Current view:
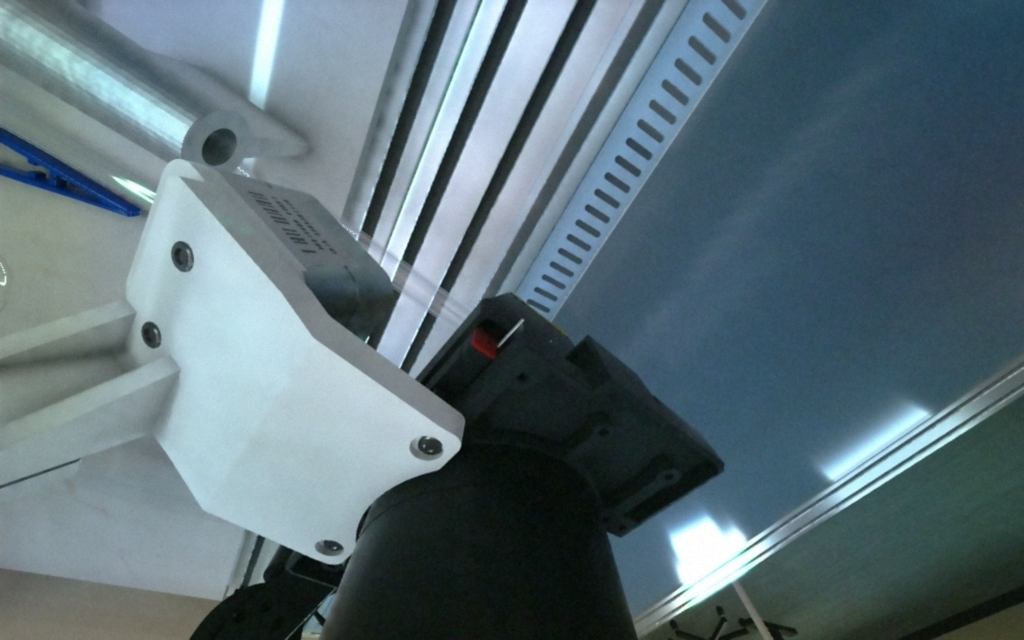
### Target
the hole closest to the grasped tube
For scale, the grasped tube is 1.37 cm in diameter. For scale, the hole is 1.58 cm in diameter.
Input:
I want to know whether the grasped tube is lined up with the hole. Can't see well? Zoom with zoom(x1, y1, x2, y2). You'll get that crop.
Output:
zoom(170, 80, 320, 230)
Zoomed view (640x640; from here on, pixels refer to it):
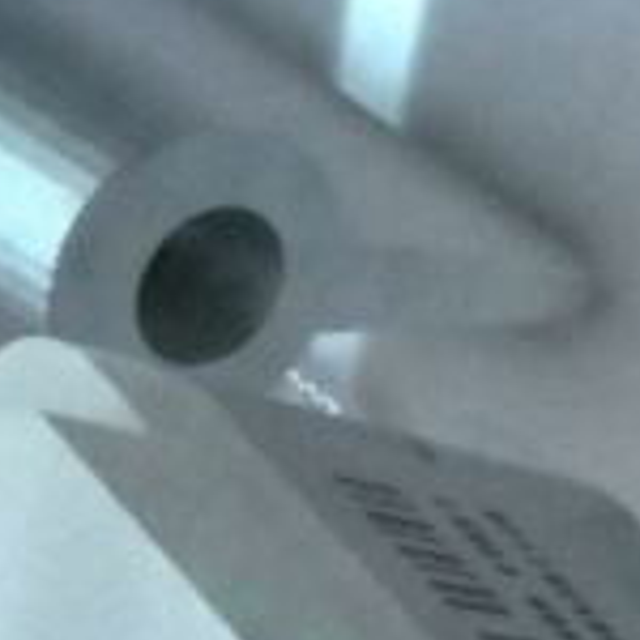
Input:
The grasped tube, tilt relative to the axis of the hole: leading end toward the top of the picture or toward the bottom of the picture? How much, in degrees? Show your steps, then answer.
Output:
Leading end at [444, 462]
10 mm back along its center line: [546, 532]
If it were straight, that would be at [549, 528]
The difference has a component of 5.8 px toward the bottom of the picture
At about 10.09 px/mm, that's 5.8 / 10.09 = 0.6 mm
Its tail end leans asin(0.6 / 10) = 3° that way, so its leading end points toward the top of the picture
Answer: 3° up
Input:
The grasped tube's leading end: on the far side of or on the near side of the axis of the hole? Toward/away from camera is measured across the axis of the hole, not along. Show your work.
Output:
Leading end at [444, 462], hole at [213, 288]
Gap along the axis ≈ 20.4 mm
Pushed straight in, it lands at [213, 317]
Its miss has a component of 16.8 px to the far side
Scale that way ≈ 8.18 px/mm
Offset = 16.8 / 8.18 = 2.1 mm
Answer: far side
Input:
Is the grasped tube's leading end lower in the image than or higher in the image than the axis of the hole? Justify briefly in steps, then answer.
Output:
Leading end at [444, 462], hole at [213, 288]
Gap along the axis ≈ 20.4 mm
Pushed straight in, it lands at [213, 317]
Its miss has a component of 24.8 px toward the bottom of the picture
Scale that way ≈ 10.98 px/mm
Offset = 24.8 / 10.98 = 2.3 mm
Answer: lower
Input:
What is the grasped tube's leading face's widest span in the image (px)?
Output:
143
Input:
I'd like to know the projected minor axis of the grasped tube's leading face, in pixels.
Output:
75
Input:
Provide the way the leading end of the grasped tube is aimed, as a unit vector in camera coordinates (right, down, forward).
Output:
[-0.76, -0.56, -0.31]
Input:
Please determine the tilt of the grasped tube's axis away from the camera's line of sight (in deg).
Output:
67
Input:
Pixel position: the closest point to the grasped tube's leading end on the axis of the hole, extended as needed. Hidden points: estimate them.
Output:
[448, 436]
